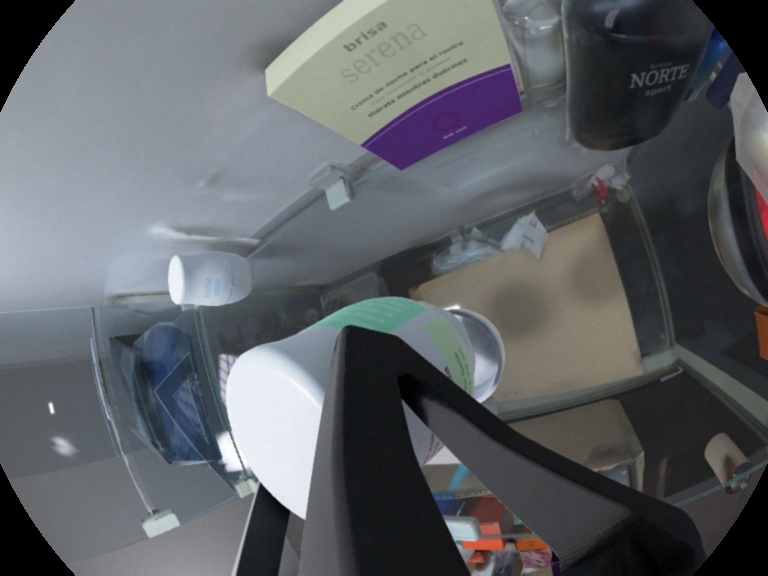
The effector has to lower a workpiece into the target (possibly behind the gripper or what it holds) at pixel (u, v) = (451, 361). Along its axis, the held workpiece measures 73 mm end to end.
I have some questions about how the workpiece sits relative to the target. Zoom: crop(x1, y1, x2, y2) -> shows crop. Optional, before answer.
crop(240, 120, 660, 540)
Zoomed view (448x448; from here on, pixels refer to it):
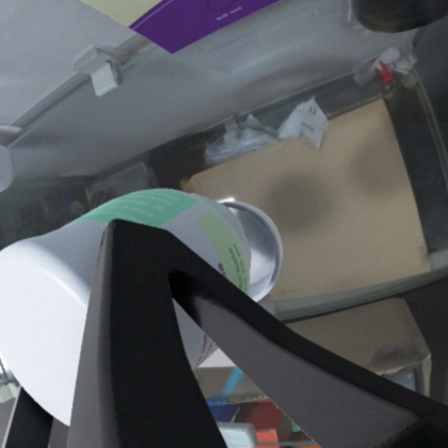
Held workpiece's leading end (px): (191, 253)
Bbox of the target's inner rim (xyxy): [180, 207, 274, 302]
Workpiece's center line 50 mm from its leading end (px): (111, 311)
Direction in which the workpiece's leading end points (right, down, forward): [0.49, -0.09, 0.86]
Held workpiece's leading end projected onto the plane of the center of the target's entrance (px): (221, 235)

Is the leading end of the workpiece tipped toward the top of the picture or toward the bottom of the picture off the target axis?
Up

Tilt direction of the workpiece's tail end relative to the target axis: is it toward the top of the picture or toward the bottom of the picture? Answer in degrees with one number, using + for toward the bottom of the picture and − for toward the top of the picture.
2.9

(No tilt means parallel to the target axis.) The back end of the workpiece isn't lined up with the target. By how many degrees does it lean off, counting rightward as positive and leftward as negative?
+2.0°

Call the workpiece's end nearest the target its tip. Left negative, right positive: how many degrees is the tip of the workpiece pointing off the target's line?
-2.0°

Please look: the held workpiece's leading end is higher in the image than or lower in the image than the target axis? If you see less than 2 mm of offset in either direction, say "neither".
Higher
